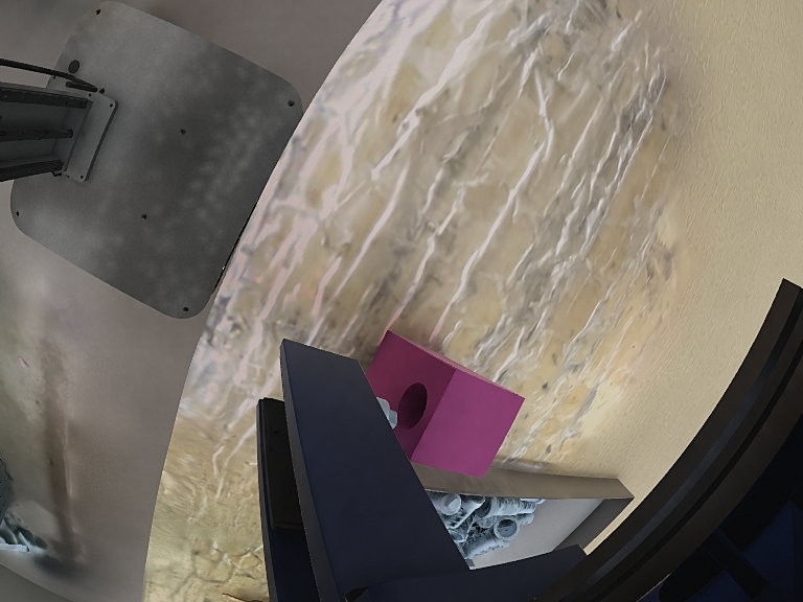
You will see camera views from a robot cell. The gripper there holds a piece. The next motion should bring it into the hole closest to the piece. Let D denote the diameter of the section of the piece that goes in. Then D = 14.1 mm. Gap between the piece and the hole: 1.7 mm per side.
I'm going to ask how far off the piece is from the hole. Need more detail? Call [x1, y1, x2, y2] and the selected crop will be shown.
[320, 330, 480, 490]
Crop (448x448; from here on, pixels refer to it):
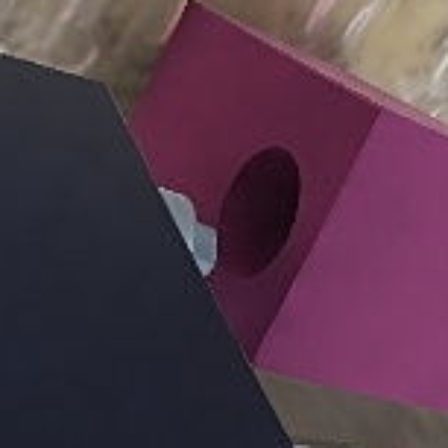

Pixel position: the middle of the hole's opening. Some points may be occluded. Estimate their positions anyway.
[256, 212]

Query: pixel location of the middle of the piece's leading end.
[203, 260]

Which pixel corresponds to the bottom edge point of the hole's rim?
[233, 278]

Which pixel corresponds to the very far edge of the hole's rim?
[222, 202]

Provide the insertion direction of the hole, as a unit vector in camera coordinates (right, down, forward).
[0.81, 0.42, 0.40]

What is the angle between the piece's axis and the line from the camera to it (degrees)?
68°

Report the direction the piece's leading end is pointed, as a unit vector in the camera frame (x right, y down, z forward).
[0.88, 0.38, 0.28]

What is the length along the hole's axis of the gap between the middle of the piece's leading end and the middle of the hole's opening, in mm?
4 mm

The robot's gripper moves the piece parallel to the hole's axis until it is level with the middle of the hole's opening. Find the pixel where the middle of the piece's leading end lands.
[229, 269]

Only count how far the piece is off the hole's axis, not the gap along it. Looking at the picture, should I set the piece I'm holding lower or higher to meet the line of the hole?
higher

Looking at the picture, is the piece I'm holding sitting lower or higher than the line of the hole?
lower

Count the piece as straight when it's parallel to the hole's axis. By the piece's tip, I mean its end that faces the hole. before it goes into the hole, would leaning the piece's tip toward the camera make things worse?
yes
